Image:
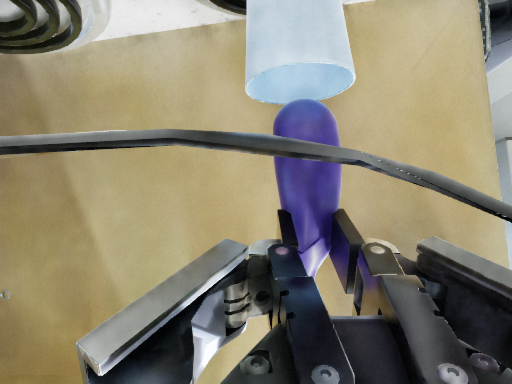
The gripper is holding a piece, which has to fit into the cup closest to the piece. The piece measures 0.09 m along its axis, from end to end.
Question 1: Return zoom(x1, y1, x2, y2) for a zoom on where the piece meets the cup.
zoom(150, 0, 460, 310)
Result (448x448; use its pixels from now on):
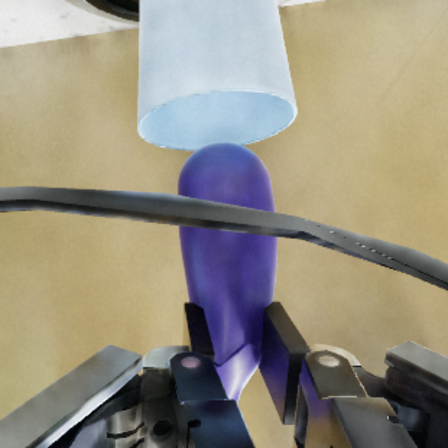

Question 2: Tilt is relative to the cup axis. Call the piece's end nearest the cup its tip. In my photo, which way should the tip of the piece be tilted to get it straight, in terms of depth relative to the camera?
Away from the camera

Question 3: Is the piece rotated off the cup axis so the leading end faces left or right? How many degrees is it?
0°

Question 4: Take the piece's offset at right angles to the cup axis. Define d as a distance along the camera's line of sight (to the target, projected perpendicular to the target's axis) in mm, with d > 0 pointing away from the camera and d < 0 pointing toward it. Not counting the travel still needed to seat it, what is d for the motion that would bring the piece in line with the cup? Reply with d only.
-10

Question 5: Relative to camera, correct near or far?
Near

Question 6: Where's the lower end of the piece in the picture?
[219, 143]

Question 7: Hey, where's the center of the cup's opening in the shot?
[216, 124]

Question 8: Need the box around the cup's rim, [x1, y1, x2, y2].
[141, 92, 293, 149]

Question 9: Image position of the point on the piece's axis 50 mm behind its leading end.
[230, 296]

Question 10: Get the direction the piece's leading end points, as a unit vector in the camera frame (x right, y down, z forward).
[-0.07, -1.00, 0.03]

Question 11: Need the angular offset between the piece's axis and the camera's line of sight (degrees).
75°

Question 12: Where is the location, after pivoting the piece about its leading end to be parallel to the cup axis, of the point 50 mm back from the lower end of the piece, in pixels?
[231, 296]

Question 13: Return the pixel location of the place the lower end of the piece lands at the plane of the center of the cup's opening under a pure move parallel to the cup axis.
[219, 135]
